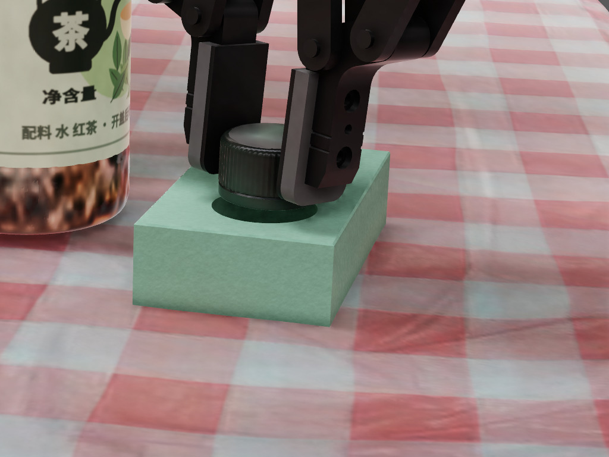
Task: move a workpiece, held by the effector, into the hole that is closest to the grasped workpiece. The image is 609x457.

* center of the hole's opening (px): (264, 206)
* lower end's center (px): (269, 194)
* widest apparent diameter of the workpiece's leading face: 103 px
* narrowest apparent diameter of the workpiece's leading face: 33 px
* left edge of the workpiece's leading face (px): (218, 191)
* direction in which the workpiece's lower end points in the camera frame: [-0.05, 0.94, 0.33]
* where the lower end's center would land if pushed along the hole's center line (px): (269, 205)
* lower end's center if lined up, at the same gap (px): (265, 194)
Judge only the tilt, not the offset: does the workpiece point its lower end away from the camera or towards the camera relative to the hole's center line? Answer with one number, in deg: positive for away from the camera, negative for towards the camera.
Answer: 1
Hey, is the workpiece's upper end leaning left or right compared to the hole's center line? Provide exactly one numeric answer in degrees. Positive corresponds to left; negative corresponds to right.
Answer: 0
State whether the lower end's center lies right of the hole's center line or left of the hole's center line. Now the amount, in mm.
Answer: 1.3 mm right
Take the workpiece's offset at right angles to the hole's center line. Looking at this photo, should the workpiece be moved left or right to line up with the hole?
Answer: It should be moved left.
